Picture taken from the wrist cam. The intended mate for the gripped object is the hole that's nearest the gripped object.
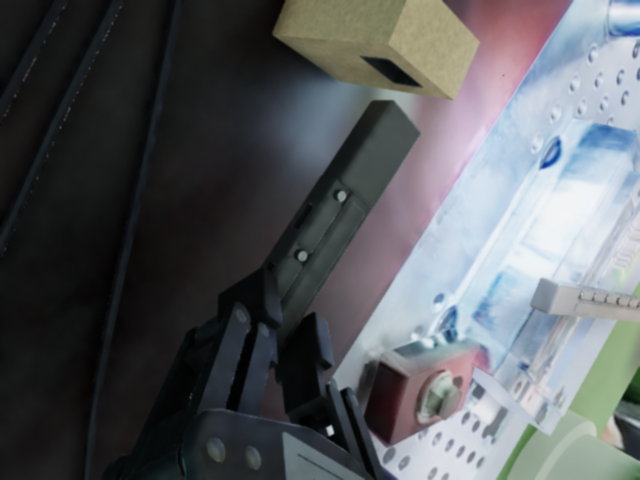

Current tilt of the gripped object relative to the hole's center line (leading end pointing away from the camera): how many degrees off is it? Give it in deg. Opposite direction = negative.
12
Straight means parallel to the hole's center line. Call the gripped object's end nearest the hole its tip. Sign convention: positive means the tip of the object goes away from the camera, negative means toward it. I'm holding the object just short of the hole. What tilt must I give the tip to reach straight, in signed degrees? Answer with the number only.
-12
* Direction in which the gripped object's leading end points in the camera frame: [0.54, -0.83, 0.14]
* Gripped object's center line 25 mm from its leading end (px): (359, 174)
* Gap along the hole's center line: 11.4 mm
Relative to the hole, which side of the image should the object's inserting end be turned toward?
Left
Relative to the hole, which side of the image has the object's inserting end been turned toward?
Right
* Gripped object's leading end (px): (397, 115)
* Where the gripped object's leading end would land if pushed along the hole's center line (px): (411, 84)
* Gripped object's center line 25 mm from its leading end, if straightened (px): (368, 182)
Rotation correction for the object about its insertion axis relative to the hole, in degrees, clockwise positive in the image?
+10
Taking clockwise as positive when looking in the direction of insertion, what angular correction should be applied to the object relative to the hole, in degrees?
10°
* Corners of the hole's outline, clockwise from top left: (361, 57), (389, 60), (421, 86), (393, 82)
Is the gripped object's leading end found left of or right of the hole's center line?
Right
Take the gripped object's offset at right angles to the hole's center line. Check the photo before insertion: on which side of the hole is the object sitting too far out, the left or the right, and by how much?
The right, 7.6 mm
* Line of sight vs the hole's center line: 75 degrees
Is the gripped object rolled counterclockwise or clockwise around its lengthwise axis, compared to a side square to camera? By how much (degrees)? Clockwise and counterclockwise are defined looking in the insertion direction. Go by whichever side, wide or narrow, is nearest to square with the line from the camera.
34 degrees clockwise
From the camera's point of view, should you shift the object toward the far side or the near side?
The near side
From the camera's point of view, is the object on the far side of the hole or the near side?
The far side
